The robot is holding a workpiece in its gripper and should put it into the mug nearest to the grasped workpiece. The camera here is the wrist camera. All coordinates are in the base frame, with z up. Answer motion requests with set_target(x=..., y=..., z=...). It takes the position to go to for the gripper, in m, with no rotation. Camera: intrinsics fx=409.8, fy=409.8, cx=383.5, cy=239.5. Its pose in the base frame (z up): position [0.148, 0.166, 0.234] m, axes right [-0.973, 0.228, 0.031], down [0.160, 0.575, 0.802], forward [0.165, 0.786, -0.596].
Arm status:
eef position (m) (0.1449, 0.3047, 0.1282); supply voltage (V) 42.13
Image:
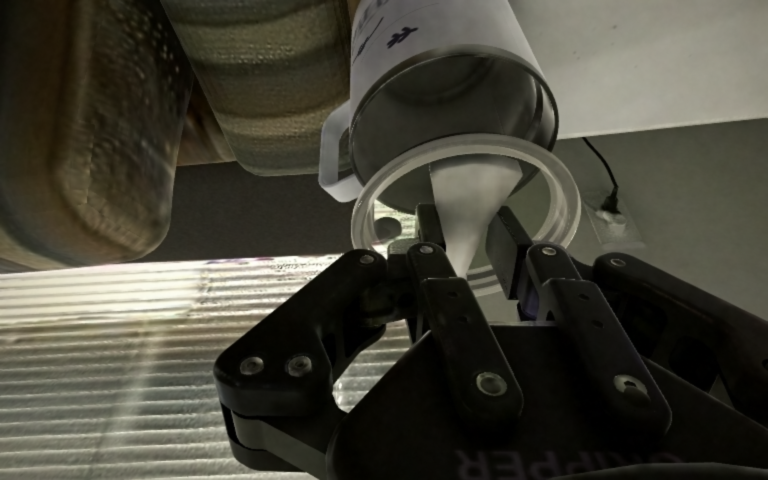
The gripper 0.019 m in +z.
set_target(x=0.1449, y=0.3047, z=0.1472)
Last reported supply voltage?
42.13 V
